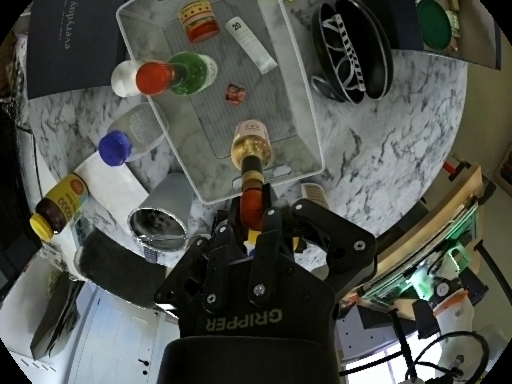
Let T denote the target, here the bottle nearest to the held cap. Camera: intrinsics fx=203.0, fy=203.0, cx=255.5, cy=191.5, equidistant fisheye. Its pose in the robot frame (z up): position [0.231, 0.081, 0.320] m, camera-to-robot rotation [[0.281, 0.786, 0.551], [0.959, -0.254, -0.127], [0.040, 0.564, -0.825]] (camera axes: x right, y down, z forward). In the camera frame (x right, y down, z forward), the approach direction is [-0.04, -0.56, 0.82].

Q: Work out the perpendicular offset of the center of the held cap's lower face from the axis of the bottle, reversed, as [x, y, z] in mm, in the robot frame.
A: [-2.9, 0.5, 0.0]

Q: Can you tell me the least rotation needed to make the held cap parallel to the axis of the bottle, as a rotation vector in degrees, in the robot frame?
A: [-3, -1, 0]

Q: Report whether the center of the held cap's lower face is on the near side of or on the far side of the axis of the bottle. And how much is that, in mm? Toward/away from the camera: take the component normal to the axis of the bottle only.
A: far side, 2.9 mm

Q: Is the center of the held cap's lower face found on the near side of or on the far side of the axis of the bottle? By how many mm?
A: far side, 2.9 mm

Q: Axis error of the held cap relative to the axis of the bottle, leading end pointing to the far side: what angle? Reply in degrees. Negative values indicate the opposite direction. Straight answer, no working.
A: -1.9

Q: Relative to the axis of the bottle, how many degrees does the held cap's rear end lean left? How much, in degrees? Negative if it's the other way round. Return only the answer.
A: 2.7

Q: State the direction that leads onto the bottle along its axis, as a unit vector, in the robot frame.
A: [0.00, 0.00, -1.00]

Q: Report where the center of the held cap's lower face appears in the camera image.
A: (254, 200)

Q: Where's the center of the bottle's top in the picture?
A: (253, 196)

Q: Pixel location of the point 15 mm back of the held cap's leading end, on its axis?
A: (253, 212)

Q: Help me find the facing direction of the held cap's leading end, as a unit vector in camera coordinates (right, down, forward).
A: [0.01, -0.59, 0.81]

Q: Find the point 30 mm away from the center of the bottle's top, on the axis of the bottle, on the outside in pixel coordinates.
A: (255, 220)

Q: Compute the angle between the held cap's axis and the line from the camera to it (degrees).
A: 38.8 deg

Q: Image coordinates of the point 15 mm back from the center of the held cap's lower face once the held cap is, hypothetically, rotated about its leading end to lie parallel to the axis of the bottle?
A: (254, 212)
